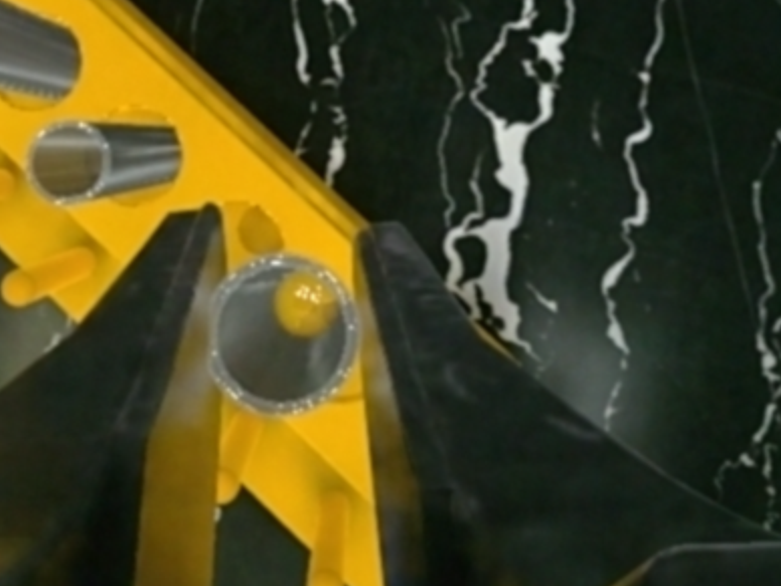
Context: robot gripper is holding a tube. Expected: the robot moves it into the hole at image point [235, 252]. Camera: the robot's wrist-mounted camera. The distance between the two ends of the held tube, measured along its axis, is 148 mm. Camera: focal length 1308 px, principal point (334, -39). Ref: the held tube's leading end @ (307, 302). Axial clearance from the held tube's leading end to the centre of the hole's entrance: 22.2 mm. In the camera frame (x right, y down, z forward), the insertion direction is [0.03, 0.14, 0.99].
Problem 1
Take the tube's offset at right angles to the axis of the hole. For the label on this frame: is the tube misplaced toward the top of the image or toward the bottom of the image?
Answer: Bottom

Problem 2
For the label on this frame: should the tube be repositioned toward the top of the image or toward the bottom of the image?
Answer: Top

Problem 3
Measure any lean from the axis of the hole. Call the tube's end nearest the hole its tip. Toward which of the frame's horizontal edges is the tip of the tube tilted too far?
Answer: Toward the bottom edge

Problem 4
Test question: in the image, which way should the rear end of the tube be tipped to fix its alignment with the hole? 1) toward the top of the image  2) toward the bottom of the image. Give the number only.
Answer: 2

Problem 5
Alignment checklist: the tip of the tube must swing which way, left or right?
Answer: right

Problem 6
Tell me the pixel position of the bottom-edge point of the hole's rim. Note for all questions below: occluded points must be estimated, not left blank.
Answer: (235, 302)

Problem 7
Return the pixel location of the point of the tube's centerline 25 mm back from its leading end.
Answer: (305, 305)

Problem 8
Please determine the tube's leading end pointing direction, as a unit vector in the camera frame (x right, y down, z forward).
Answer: [0.00, 0.23, 0.97]

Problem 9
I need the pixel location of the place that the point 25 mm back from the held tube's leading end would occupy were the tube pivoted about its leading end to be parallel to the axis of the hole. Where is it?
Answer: (301, 318)

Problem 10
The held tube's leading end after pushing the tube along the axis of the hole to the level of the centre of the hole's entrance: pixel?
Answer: (312, 290)

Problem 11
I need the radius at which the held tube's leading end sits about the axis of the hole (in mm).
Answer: 19.2 mm
